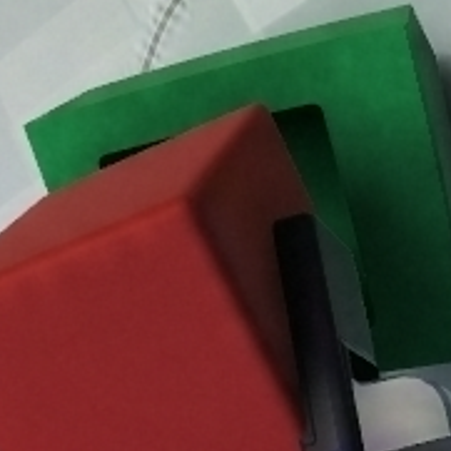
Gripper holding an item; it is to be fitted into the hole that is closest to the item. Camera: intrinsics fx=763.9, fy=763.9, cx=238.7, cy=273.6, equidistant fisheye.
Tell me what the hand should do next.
Twist the item 9 degrees clockwise, as seen from its tail end. Move the item 1.1 mm right and 4.5 mm down in the image. Then slide it straight in.
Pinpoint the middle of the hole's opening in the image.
(237,241)
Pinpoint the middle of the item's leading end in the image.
(204,264)
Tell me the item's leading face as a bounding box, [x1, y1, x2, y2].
[41, 97, 373, 398]
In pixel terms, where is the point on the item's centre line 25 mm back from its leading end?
(166,330)
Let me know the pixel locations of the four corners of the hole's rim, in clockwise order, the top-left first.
(96,157), (320,101), (377,326), (169,357)
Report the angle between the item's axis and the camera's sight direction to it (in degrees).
30
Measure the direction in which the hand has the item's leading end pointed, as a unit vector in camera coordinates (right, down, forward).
[0.21, -0.44, 0.87]
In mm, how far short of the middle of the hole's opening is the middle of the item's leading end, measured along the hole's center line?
22.3 mm
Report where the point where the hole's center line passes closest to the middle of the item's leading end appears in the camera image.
(210,286)
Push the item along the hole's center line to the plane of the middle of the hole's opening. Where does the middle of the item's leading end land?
(232,222)
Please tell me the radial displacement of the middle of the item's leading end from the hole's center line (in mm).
4.6
